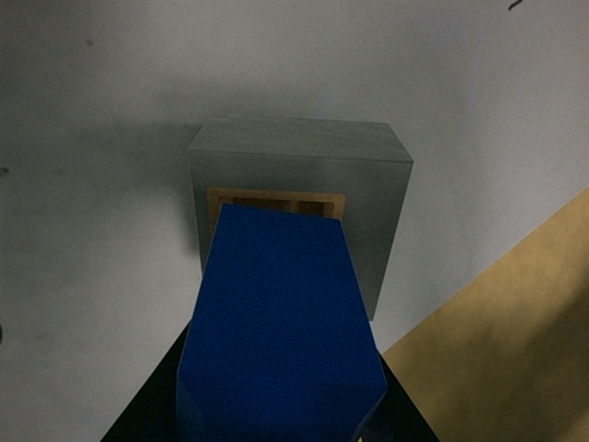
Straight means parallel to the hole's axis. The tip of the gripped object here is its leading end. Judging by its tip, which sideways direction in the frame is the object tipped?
Left

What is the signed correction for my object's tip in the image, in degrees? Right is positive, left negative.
3°

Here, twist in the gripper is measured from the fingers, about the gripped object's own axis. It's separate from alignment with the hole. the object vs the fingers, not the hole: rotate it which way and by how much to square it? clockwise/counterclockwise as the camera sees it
counterclockwise, 9°

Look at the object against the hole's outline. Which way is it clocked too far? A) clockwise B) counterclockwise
A

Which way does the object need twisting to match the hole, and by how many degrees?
Counterclockwise, 8°
